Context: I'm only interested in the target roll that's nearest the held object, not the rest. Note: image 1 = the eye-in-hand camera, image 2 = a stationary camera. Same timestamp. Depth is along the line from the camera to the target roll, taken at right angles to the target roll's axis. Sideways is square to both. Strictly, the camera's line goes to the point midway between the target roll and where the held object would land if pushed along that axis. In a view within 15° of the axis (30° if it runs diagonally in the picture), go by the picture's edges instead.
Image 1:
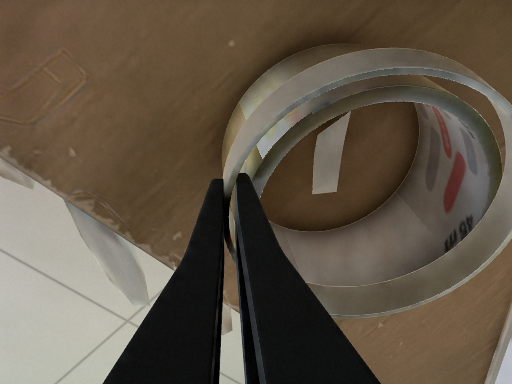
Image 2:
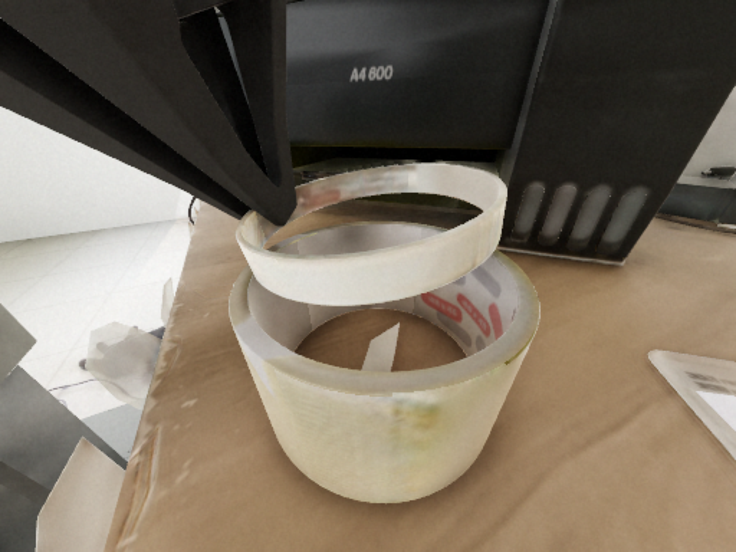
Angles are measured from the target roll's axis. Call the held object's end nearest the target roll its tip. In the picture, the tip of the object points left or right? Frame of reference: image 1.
right

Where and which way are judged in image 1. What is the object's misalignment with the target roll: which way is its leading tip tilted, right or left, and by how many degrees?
Right, 8 degrees

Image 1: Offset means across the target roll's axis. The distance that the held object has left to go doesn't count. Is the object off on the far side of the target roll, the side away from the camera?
No
